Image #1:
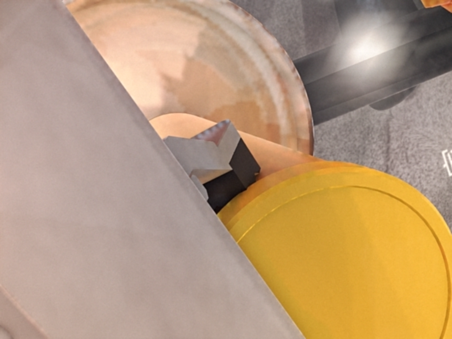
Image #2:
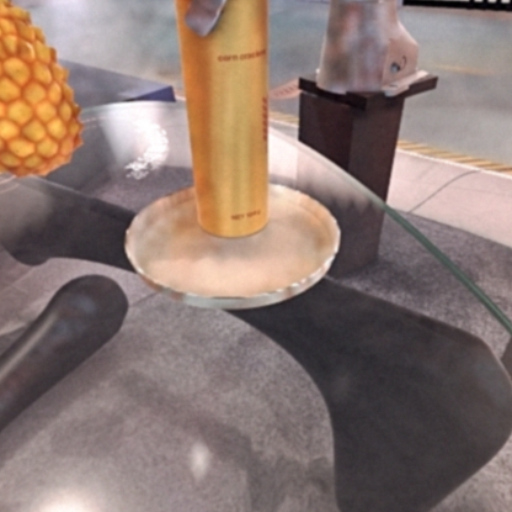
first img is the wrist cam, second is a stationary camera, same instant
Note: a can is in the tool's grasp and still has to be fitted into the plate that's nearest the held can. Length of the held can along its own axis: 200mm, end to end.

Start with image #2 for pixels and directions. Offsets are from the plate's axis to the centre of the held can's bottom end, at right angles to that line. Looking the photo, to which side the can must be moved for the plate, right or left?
Left
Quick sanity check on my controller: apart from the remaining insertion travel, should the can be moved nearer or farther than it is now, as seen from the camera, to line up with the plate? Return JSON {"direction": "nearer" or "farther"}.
{"direction": "nearer"}
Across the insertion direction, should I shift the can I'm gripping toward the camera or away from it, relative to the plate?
I should shift it toward the camera.
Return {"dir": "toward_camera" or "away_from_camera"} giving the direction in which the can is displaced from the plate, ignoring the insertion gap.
{"dir": "away_from_camera"}
